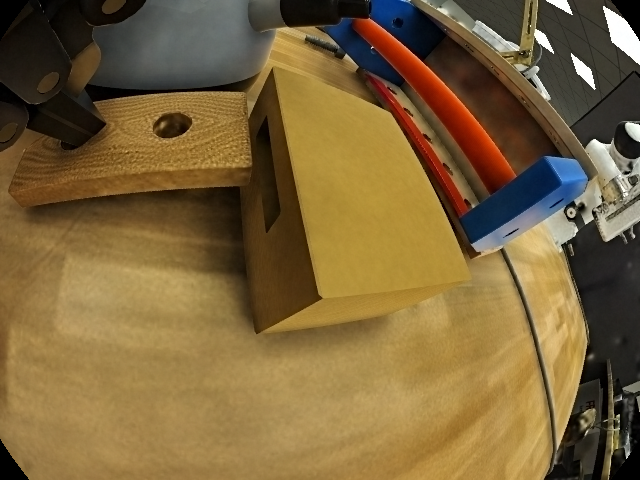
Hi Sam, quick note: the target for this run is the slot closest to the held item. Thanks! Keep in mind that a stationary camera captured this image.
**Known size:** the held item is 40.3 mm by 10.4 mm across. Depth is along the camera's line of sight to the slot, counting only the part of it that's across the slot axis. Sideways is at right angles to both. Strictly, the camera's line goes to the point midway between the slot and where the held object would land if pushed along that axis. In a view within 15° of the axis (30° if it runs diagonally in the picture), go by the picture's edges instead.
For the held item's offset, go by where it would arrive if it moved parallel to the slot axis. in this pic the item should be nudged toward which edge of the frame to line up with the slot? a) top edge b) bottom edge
b
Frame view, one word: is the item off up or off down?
up
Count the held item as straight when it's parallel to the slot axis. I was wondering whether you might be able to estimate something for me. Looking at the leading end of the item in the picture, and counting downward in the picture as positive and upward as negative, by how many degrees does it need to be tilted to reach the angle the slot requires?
+10°
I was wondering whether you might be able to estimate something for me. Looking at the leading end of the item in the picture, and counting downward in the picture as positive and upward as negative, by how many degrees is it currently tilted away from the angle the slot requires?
-10°
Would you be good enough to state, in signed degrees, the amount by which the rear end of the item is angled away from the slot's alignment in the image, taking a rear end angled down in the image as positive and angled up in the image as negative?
+10°
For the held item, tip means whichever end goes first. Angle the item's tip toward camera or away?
away
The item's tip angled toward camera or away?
toward
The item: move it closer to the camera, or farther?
Closer
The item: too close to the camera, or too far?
Too far
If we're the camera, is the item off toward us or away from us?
away from us
